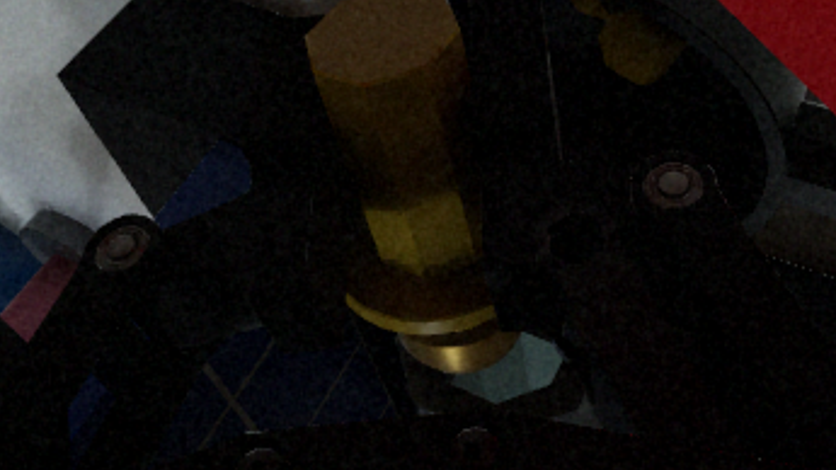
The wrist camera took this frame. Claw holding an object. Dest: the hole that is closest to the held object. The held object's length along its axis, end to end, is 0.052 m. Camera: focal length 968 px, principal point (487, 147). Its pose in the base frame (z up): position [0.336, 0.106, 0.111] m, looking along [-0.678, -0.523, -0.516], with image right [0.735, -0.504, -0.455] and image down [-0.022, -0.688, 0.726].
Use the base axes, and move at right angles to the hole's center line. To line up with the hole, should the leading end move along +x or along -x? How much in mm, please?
+x, 2.8 mm

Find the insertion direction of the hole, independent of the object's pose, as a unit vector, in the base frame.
[-0.45, -0.89, 0.00]

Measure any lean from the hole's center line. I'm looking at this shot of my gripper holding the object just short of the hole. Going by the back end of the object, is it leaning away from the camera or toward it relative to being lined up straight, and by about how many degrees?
Away from the camera, 6°

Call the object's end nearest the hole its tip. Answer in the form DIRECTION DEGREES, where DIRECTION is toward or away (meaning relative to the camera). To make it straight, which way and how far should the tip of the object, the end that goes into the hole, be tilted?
away 6

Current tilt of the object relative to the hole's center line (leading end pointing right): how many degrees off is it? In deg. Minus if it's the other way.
1

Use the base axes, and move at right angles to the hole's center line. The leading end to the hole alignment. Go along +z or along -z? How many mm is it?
-z, 3.1 mm

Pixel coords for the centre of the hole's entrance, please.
(500, 331)

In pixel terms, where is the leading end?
(467, 328)

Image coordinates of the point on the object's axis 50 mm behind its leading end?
(385, 46)

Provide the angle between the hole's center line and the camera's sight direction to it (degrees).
29°

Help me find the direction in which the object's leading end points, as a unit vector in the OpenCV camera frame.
[0.15, 0.70, 0.70]

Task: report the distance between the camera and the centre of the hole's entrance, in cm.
13.9 cm

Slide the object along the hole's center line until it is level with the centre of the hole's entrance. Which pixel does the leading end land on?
(470, 341)

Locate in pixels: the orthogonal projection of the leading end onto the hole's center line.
(497, 317)
